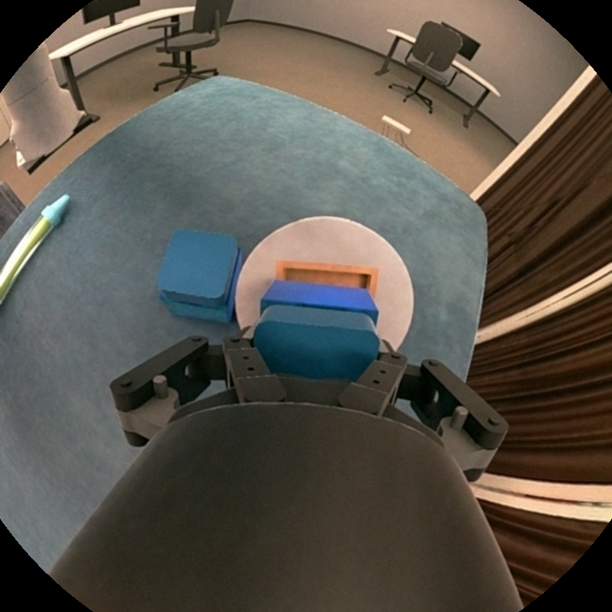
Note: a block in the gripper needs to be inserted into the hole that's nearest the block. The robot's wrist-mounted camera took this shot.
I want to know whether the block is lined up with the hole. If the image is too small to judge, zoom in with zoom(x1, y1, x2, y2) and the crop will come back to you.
zoom(210, 240, 420, 450)
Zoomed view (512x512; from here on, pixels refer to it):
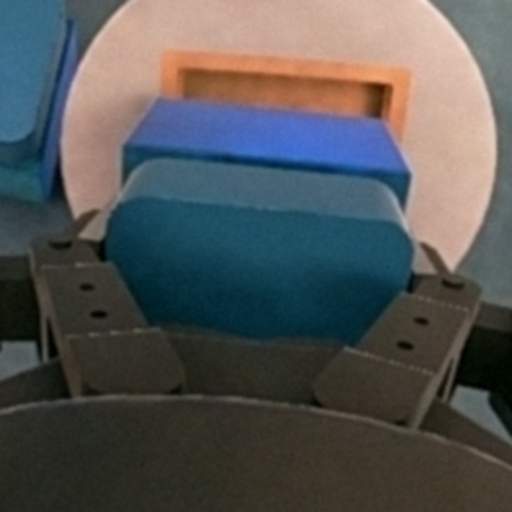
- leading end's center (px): (259, 213)
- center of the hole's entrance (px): (277, 175)
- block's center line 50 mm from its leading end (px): (251, 316)
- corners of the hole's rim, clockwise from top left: (177, 66), (393, 83), (365, 270), (173, 255)
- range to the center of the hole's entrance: 19.2 cm
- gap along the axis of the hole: 18.4 mm
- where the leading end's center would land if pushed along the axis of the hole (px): (262, 187)
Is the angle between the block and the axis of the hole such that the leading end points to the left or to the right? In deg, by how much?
left, 1°
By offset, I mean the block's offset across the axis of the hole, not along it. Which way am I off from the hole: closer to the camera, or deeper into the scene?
Deeper into the scene.
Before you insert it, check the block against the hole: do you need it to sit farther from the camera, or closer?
Closer
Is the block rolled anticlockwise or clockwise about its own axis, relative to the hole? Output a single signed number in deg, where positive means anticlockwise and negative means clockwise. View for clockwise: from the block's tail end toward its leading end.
-1
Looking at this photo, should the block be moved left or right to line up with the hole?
It should be moved right.
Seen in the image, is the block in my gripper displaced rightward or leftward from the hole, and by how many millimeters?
Leftward, 4.4 mm
